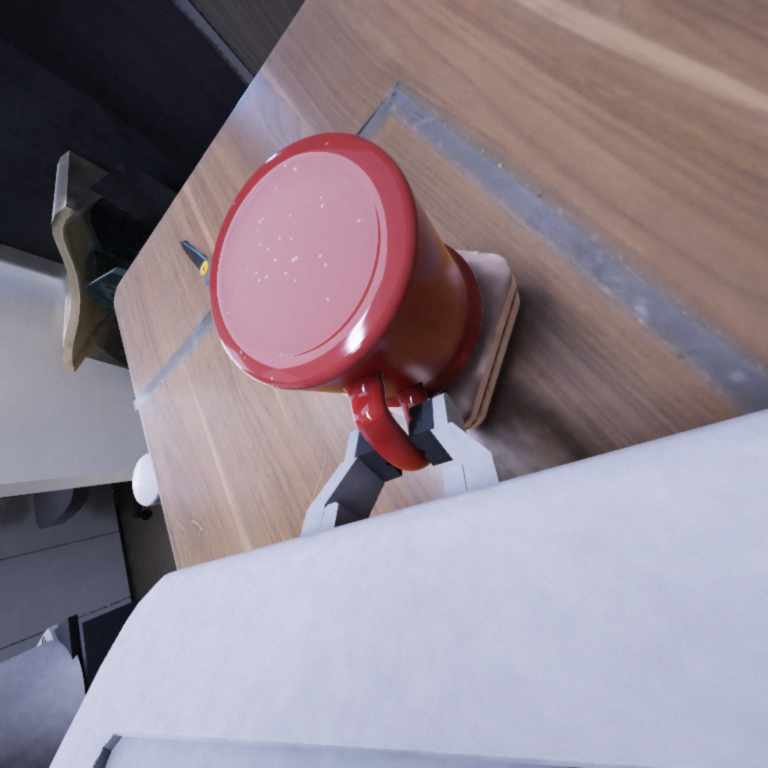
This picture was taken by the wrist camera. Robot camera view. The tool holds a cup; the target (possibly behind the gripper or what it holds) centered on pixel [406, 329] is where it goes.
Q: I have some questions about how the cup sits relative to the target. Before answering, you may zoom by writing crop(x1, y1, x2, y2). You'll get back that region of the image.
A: crop(240, 170, 580, 510)
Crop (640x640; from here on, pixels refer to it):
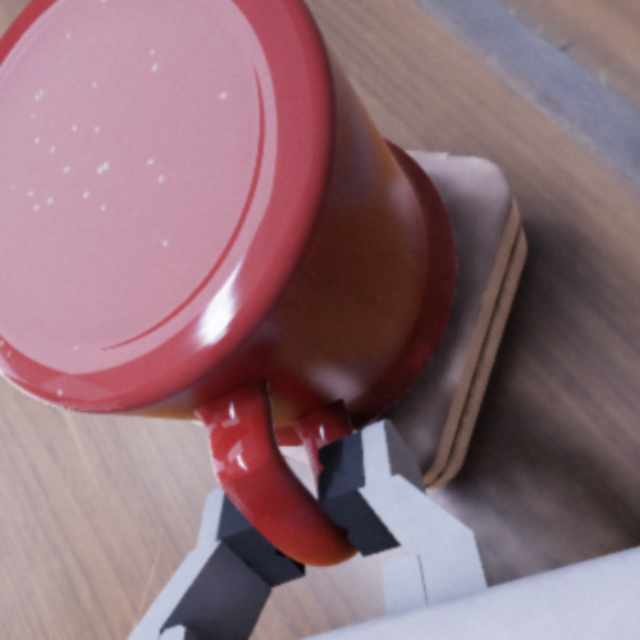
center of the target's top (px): [312, 299]
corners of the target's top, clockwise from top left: [238, 155], [499, 171], [405, 480], [167, 398]
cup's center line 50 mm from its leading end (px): [194, 227]
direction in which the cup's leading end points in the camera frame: [0.43, 0.06, 0.90]
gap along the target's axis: 15 mm
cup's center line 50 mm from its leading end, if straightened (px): [185, 216]
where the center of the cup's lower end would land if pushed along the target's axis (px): [311, 299]
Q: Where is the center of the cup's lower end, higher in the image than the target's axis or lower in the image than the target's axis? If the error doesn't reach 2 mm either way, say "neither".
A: neither
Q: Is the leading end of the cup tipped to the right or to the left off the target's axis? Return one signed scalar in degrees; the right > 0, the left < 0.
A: -3
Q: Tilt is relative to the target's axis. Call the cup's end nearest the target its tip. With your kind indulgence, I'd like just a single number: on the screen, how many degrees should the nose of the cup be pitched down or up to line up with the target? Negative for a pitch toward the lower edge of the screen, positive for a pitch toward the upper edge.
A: -3°
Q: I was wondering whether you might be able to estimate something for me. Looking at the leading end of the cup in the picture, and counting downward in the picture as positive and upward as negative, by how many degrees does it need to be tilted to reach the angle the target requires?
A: +3°
